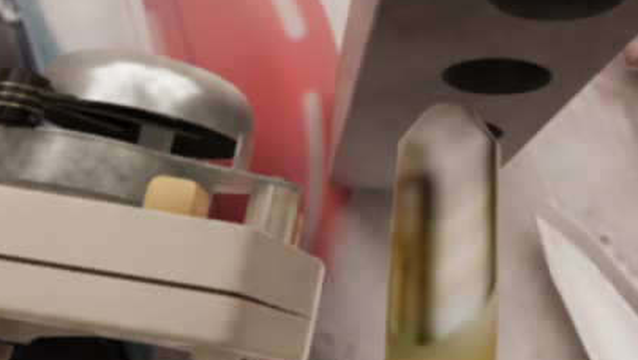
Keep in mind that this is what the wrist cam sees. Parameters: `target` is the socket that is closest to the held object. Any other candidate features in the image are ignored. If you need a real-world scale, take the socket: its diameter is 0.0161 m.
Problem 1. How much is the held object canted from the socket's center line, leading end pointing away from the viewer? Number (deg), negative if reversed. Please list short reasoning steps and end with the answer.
If it were straight, the held object would be seen about 73° from end-on
It's seen about 74° from end-on
Its tail end leans 74 - 73 = 1° away from the viewer, so its leading end points toward the viewer
=> -1
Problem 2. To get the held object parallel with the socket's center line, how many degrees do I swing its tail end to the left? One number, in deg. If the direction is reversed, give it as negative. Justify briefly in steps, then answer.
Leading end at [450, 109]
30 mm back along its center line: [442, 334]
If it were straight, that would be at [444, 334]
The difference has a component of 2.6 px to the left
At about 7.83 px/mm, that's 2.6 / 7.83 = 0.3 mm
Its tail end leans asin(0.3 / 30) = 1° that way, so its leading end points to the right
=> -1
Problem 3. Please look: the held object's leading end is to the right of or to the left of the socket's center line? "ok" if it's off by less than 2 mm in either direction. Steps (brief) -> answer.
Leading end at [450, 109], socket at [496, 77]
Gap along the axis ≈ 6.7 mm
Pushed straight in, it lands at [451, 63]
Its miss has a component of 44.9 px to the left
Scale that way ≈ 7.0 px/mm
Offset = 44.9 / 7.0 = 6.4 mm
=> left
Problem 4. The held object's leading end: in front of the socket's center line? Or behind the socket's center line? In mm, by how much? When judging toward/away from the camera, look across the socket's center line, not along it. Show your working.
Leading end at [450, 109], socket at [496, 77]
Gap along the axis ≈ 6.7 mm
Pushed straight in, it lands at [451, 63]
Its miss has a component of 13.0 px toward the viewer
Scale that way ≈ 2.36 px/mm
Offset = 13.0 / 2.36 = 5.5 mm
=> in front, 5.5 mm
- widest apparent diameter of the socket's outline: 111 px
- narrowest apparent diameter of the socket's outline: 37 px
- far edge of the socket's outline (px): [495, 95]
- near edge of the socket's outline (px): [498, 58]
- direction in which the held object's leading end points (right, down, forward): [0.03, -0.95, 0.30]
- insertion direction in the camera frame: [0.02, -0.95, 0.32]
